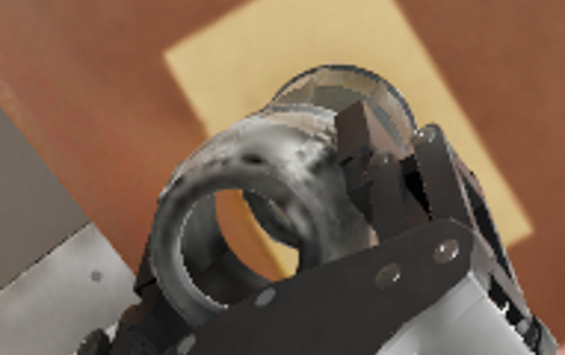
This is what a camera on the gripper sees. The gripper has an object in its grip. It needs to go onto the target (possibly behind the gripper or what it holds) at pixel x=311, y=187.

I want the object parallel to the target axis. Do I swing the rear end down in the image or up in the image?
Down

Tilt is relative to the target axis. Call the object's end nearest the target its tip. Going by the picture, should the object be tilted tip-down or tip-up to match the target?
tip-up

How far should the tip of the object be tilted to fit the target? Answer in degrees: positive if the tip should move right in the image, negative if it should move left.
-3°

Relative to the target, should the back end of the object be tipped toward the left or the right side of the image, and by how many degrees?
Toward the right side, 3 degrees

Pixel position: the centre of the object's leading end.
(296, 202)

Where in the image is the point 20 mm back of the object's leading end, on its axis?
(273, 221)

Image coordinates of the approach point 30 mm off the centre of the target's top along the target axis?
(286, 228)

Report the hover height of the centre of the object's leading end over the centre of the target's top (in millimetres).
7.3

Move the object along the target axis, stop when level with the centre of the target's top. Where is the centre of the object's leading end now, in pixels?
(302, 193)
